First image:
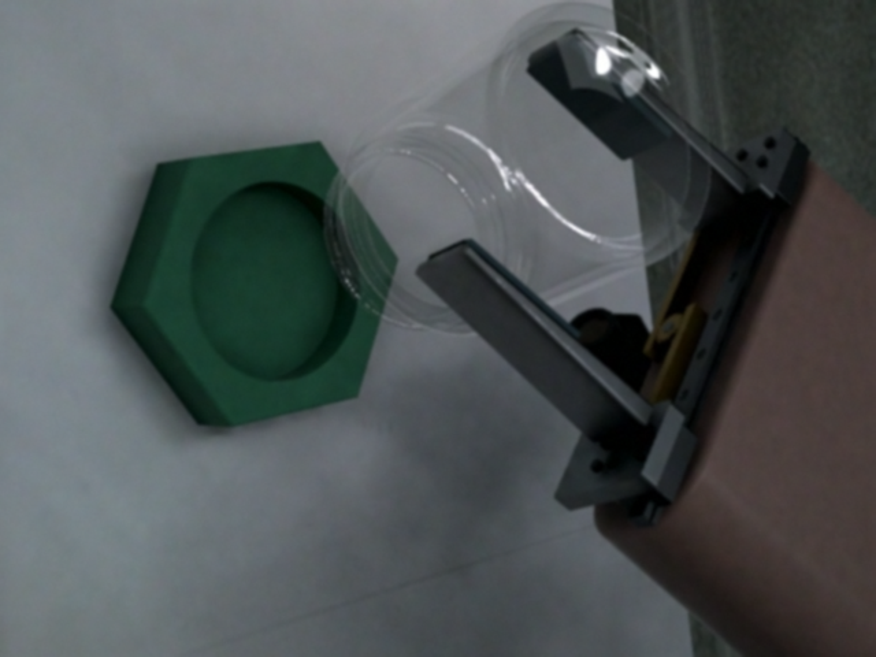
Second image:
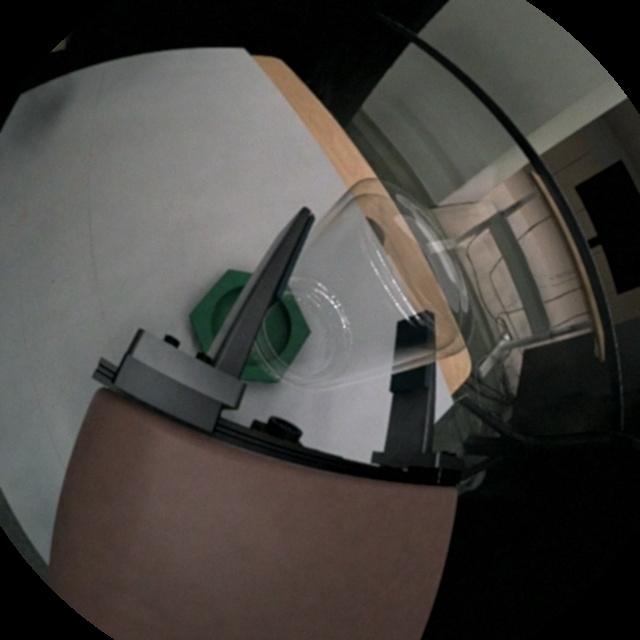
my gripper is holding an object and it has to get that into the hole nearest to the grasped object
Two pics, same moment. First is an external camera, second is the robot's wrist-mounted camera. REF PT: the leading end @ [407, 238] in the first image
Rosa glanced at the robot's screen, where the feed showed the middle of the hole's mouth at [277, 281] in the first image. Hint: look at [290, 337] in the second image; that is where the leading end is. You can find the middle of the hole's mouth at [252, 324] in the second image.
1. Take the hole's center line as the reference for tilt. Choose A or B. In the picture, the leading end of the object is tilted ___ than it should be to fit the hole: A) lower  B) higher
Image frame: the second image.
A
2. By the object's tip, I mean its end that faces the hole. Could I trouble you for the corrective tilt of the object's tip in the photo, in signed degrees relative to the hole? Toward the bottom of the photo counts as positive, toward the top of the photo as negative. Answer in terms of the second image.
-7.7°
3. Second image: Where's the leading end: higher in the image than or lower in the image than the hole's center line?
Lower
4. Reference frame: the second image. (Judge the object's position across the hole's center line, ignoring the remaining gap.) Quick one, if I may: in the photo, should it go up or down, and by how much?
Up, 16.7 mm
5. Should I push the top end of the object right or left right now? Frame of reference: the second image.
Left
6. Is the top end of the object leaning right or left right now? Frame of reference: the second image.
Right
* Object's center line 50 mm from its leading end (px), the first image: [498, 188]
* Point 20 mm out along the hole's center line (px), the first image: [312, 279]
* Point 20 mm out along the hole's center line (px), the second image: [256, 317]
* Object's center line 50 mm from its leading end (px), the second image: [342, 306]
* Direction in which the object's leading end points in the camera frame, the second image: [-0.59, 0.35, 0.73]
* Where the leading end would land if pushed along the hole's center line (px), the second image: [274, 347]
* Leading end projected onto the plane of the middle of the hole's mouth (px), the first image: [333, 244]
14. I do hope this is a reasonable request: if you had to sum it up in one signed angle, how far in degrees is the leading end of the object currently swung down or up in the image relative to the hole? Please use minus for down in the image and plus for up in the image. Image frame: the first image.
-14.3°
